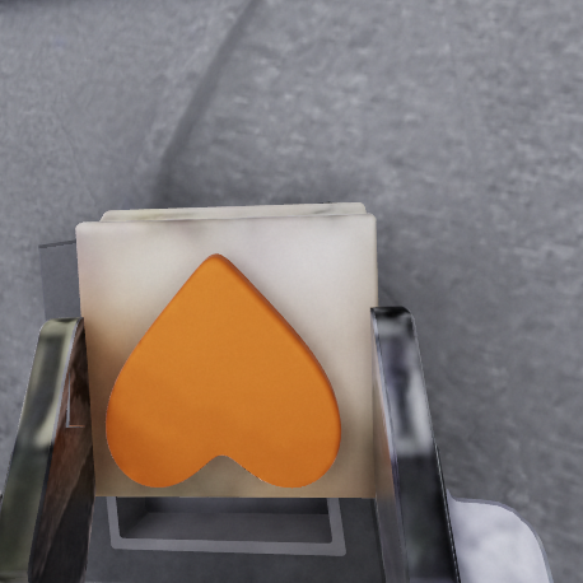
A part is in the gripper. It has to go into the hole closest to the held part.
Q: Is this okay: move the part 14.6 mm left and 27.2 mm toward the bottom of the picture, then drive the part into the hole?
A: No. Tilt the part's rear end 14° left and 8° toward the top of the picture, pivoting on its leading end. Roll it 7° counterclockwise, as seen from its rear end. Then make that move, and guide it straight in.

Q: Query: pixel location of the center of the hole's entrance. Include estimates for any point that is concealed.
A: (206, 427)

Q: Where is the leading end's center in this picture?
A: (238, 326)

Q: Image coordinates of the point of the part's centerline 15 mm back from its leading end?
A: (230, 354)

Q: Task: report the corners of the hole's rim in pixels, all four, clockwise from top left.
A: (98, 327), (299, 308), (332, 543), (119, 538)

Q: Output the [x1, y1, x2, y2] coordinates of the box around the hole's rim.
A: [98, 308, 332, 543]

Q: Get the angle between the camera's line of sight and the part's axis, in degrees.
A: 19

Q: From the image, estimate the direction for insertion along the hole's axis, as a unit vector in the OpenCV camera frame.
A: [0.32, 0.07, 0.95]

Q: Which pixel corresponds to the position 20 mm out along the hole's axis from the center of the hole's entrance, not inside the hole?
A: (168, 459)

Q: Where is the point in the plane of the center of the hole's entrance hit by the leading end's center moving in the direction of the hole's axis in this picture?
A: (266, 311)

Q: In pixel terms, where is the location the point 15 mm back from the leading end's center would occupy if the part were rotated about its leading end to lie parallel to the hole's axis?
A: (210, 341)

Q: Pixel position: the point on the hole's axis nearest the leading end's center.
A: (170, 458)
